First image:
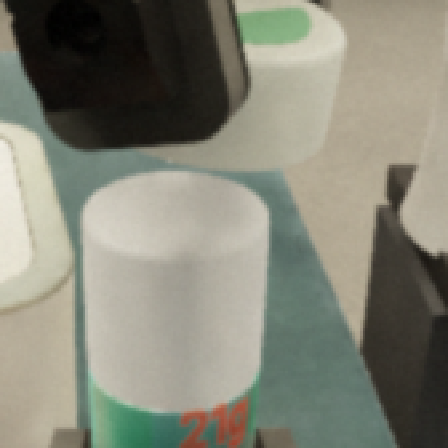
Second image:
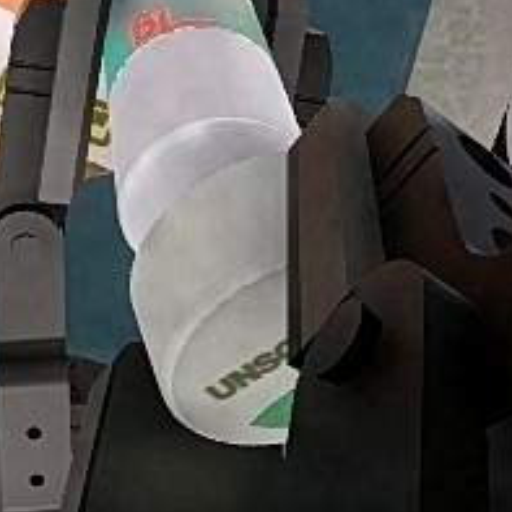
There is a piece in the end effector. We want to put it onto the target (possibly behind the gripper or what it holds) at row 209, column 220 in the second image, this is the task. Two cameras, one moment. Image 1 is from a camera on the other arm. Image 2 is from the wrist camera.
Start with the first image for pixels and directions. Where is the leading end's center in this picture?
(201, 110)

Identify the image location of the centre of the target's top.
(175, 207)

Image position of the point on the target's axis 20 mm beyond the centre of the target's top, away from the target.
(175, 60)

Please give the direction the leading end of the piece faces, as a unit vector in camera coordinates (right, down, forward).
[-0.15, 0.83, 0.53]

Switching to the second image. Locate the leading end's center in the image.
(270, 262)

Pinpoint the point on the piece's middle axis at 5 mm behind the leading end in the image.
(284, 294)

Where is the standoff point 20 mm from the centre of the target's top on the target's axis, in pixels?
(246, 323)

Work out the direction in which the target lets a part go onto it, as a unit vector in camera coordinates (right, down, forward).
[-0.18, -0.62, 0.76]

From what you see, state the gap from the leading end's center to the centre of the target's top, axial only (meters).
0.012 m

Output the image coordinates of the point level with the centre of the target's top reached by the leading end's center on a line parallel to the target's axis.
(252, 195)

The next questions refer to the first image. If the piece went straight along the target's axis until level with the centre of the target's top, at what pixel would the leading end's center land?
(200, 198)

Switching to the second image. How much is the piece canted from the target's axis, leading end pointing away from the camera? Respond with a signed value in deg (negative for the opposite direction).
-7

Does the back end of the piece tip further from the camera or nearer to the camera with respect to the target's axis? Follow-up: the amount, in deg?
Further, 7°

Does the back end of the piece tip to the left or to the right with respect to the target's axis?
Right

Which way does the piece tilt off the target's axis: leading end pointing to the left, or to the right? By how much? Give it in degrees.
Left, 7°

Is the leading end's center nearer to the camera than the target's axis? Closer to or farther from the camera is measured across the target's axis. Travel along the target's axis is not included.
Yes

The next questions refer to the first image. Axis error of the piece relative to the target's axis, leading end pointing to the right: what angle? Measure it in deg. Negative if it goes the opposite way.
-9

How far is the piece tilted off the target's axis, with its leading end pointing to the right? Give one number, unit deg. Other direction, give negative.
-9
